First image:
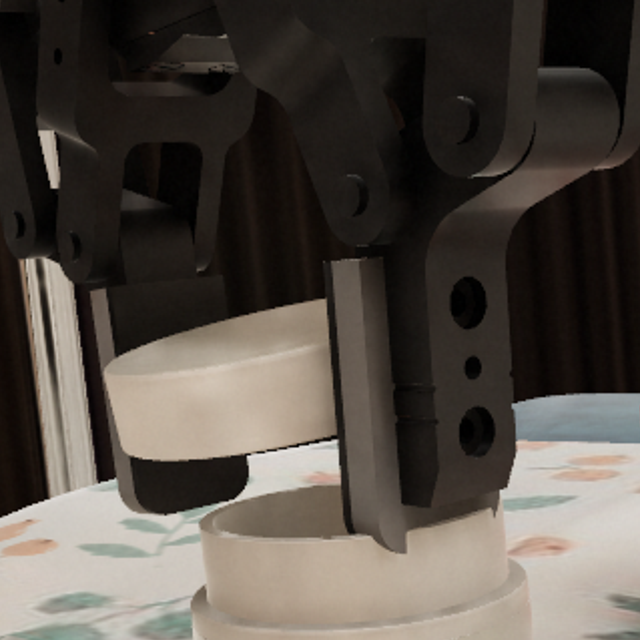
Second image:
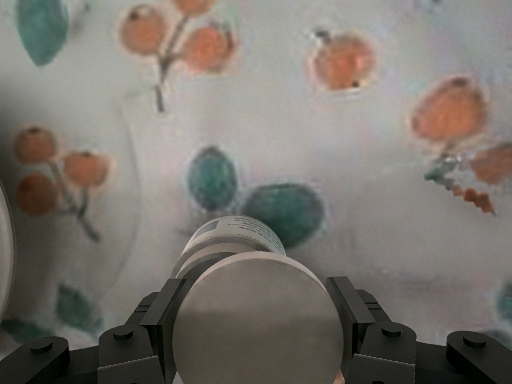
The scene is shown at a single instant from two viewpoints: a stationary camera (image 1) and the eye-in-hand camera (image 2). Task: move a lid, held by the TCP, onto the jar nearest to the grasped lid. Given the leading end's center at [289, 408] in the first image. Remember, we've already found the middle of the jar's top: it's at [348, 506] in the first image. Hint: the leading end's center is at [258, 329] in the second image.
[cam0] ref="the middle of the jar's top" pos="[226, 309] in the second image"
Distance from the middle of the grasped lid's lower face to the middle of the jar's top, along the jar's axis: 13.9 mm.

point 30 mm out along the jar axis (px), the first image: [326, 296]
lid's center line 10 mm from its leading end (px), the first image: [274, 343]
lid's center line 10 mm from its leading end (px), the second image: [257, 341]
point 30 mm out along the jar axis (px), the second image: [217, 356]
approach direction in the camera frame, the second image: [0.02, -0.18, 0.98]
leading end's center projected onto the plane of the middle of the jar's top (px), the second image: [258, 309]
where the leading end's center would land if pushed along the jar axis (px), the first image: [298, 500]

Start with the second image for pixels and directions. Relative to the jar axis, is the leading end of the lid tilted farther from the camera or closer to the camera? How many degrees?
7.8° farther

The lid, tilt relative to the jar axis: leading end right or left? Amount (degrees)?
0.9° right

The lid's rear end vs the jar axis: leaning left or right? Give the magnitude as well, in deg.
0.9° left

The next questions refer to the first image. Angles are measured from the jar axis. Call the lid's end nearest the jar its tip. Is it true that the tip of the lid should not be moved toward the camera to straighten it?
No

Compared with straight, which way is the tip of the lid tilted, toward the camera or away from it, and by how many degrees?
Away from the camera, 4.9°
